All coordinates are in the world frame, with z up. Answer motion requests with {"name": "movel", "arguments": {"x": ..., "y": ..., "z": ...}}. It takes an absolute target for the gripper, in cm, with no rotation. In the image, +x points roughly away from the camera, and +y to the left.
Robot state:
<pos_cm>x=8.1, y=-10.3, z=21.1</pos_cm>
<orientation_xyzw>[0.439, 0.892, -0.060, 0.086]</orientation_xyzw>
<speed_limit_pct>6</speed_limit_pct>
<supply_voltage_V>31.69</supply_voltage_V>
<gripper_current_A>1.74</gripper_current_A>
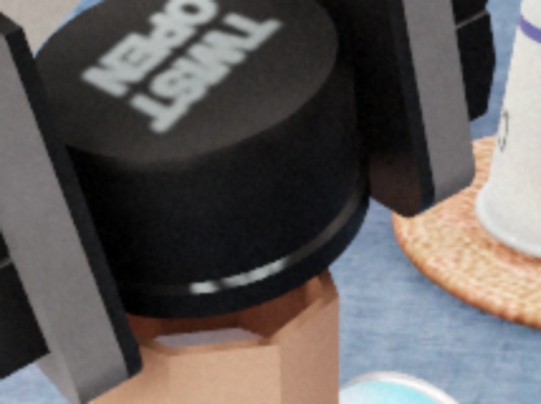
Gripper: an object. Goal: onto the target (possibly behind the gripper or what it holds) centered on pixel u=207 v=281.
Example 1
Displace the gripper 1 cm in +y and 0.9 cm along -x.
{"name": "movel", "arguments": {"x": 7.2, "y": -9.3, "z": 21.1}}
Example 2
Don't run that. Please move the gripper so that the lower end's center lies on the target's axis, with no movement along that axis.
{"name": "movel", "arguments": {"x": 8.1, "y": -10.3, "z": 21.1}}
